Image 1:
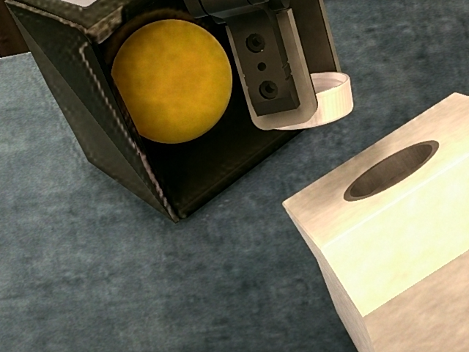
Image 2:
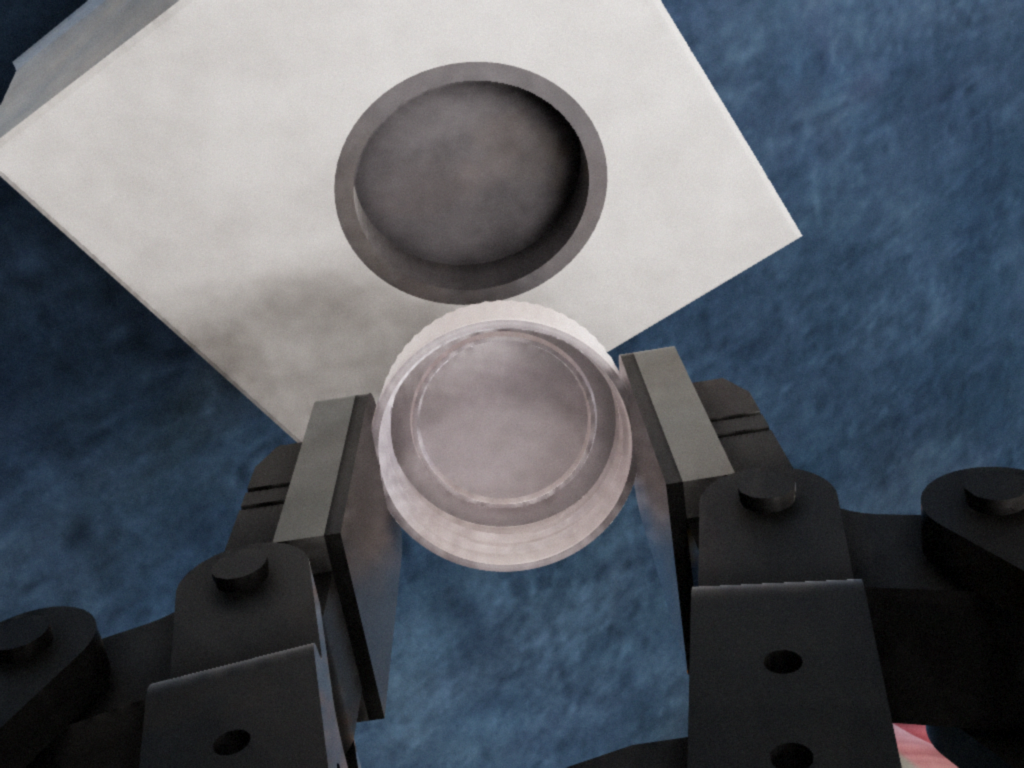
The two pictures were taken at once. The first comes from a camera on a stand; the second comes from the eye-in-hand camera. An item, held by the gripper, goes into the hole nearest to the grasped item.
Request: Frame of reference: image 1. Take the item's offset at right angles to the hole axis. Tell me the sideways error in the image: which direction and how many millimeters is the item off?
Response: Left, 14.6 mm

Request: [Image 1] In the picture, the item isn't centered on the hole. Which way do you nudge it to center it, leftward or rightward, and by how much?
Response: Rightward, 14.6 mm

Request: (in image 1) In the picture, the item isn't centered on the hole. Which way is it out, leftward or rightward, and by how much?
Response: Leftward, 14.6 mm

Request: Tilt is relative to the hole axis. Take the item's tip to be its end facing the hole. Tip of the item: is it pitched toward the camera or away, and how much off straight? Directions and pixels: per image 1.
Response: Away, 5°

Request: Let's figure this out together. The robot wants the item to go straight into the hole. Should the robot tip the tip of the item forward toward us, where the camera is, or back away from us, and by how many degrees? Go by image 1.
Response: Forward toward us, 5 degrees.

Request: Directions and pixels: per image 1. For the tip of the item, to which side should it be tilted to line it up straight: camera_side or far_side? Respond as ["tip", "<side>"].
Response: ["tip", "camera_side"]

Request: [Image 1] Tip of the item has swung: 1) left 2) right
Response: 1

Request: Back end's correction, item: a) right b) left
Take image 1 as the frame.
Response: b

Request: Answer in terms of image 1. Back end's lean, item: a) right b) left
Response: a

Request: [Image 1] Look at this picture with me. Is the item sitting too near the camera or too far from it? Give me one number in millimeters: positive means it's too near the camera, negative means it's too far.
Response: -6.9 mm
